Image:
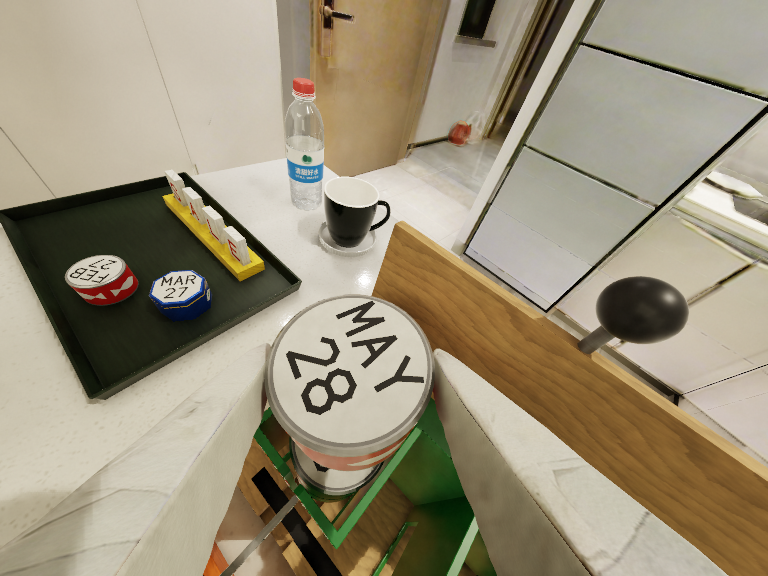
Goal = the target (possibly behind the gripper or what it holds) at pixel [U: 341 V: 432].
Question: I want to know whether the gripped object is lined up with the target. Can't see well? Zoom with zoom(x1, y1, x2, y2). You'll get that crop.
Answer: zoom(220, 290, 470, 540)
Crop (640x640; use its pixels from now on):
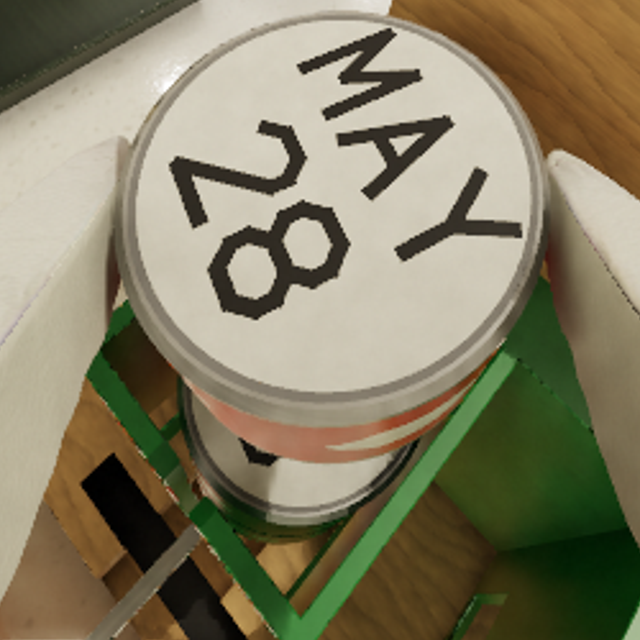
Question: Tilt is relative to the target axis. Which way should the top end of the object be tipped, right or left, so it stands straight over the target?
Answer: It should be tipped right.
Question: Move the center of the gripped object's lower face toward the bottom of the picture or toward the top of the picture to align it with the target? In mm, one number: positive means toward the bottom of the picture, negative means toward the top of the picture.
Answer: 3.7
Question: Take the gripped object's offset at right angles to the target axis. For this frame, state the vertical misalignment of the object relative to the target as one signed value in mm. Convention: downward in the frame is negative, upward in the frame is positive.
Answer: +3.7 mm
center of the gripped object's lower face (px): (341, 269)
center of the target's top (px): (310, 364)
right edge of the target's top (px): (434, 370)
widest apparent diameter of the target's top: 283 px
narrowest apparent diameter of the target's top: 251 px
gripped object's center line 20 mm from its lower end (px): (340, 222)
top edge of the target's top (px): (322, 239)
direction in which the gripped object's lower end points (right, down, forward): [-0.08, 0.64, 0.76]
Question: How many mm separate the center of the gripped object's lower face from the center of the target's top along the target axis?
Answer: Can't tell exactly when looking along the axis: roughly 38 to 55 mm. A side view would settle it.
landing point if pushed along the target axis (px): (317, 345)
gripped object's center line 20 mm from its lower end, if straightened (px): (355, 220)
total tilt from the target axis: 6°
